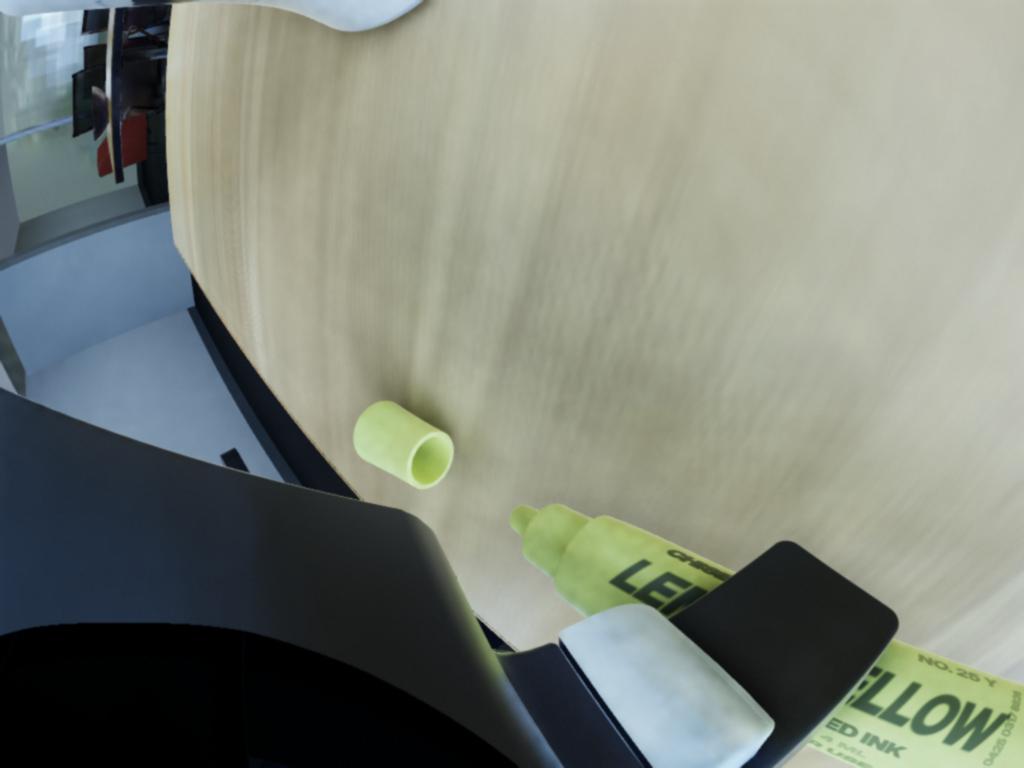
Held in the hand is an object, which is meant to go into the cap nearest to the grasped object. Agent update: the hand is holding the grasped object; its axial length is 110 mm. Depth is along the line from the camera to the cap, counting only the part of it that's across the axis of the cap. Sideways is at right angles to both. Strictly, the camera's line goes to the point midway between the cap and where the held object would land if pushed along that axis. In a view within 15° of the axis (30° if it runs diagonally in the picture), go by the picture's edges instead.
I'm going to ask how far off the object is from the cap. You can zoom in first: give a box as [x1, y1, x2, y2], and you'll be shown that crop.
[230, 350, 640, 760]
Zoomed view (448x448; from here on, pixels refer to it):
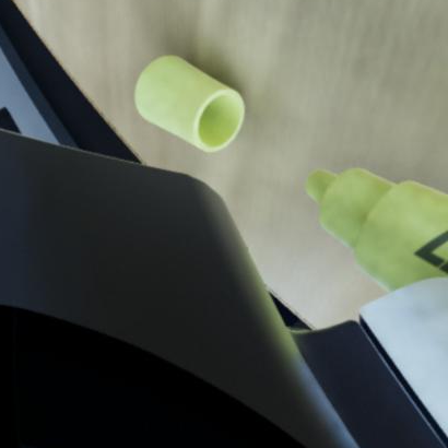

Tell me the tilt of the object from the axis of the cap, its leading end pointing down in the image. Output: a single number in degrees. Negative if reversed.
-4

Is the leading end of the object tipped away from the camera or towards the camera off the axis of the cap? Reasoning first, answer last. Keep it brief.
If it were straight, the object would be seen about 61° from end-on
It's seen about 52° from end-on
Its tail end leans 61 - 52 = 9° towards the camera, so its leading end points away from the camera
Final answer: away

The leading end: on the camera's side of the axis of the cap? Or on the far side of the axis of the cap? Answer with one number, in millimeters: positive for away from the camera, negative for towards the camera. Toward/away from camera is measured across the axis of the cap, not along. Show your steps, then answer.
Leading end at [308, 177], cap at [220, 121]
Gap along the axis ≈ 32.3 mm
Pushed straight in, it lands at [194, 113]
Its miss has a component of 26.1 px towards the camera
Scale that way ≈ 3.01 px/mm
Offset = 26.1 / 3.01 = 8.7 mm
Final answer: -8.7
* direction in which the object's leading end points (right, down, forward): [-0.66, -0.23, 0.71]
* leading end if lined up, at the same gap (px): [331, 179]
